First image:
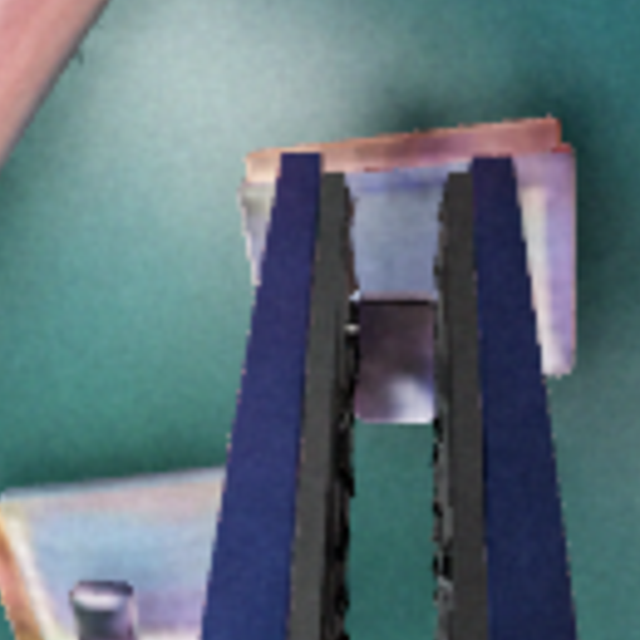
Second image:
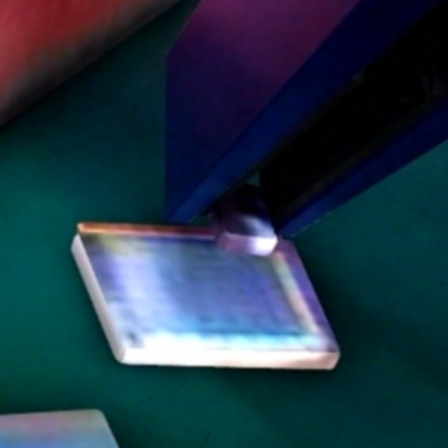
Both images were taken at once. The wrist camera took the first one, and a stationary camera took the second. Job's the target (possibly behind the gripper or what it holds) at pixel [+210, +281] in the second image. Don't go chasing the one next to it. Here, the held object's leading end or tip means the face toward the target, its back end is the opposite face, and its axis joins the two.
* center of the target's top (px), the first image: (412, 267)
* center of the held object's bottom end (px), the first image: (395, 353)
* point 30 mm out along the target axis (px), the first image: (413, 368)
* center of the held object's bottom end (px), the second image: (236, 223)
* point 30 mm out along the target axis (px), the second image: (273, 125)
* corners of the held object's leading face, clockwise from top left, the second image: (200, 190), (254, 198), (273, 257), (217, 249)
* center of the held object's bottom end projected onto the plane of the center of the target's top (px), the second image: (205, 299)
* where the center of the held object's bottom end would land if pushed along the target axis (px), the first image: (396, 304)
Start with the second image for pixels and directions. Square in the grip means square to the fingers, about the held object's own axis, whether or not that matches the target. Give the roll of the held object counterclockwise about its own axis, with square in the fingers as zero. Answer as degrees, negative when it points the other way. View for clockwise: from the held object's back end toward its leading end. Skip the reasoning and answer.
-0.4
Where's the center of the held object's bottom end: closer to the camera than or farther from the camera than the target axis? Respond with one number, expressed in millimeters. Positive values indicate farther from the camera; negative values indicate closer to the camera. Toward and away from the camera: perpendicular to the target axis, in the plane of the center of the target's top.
-4.8
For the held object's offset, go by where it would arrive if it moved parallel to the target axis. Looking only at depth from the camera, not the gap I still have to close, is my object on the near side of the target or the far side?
It's on the near side.
